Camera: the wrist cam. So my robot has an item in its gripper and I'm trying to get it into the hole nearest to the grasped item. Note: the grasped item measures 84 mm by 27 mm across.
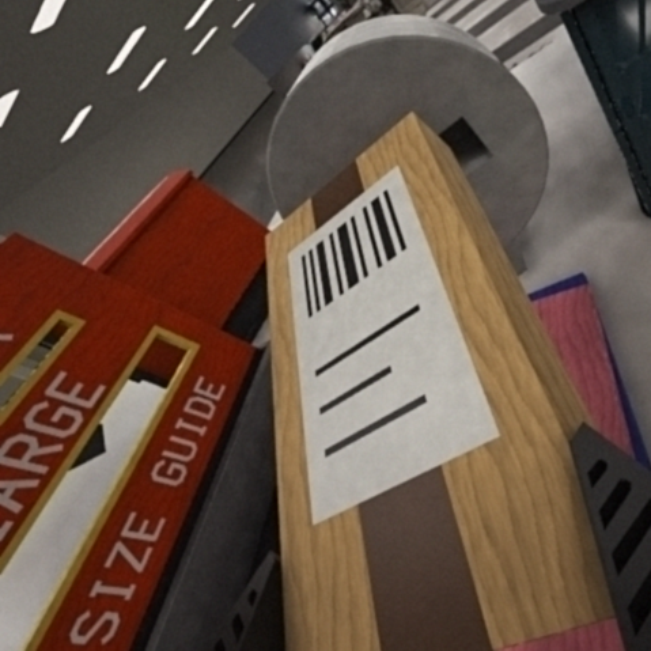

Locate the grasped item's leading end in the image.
x=356, y=192
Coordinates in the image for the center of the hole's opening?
x=413, y=185
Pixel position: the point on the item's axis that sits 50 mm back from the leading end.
x=382, y=293
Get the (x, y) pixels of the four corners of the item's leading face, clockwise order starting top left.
x=264, y=235, x=411, y=110, x=450, y=148, x=314, y=254
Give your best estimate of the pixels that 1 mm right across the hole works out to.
1.9
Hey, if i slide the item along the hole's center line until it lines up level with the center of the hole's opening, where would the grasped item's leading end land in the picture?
x=360, y=157
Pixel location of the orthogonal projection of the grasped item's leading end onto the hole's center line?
x=417, y=222
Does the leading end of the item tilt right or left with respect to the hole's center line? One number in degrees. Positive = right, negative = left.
-12.9
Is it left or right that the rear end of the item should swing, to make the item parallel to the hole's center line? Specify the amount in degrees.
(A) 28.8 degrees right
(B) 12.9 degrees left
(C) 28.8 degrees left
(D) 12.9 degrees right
B
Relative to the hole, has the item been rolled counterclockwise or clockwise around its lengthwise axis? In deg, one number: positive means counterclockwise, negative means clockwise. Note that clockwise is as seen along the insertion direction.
+0.7
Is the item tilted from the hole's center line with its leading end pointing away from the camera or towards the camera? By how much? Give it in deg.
towards, 14.1 degrees
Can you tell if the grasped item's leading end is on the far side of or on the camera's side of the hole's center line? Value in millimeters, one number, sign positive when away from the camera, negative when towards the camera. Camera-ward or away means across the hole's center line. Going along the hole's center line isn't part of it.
-16.0
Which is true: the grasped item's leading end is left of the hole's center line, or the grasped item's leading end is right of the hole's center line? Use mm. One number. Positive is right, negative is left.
-26.5
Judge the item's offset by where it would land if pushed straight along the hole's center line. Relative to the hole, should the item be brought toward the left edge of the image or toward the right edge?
It should be brought toward the right edge.
